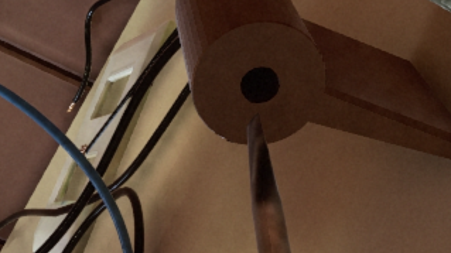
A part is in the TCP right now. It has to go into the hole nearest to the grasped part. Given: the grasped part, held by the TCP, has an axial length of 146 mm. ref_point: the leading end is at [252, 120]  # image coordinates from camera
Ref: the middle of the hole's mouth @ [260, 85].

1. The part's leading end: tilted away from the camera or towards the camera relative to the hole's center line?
towards

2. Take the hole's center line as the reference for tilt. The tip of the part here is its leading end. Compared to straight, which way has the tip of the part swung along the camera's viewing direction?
Toward the camera

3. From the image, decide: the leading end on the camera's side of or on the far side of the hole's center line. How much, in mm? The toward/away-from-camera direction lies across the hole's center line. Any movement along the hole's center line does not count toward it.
camera's side, 6 mm

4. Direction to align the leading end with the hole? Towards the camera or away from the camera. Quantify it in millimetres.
away, 6 mm
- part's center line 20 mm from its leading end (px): [267, 212]
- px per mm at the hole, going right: 5.1
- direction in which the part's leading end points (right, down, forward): [-0.15, -0.57, 0.81]
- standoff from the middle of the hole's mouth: 24 mm
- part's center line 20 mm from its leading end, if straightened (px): [273, 181]
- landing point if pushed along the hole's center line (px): [233, 63]
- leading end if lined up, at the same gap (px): [282, 144]
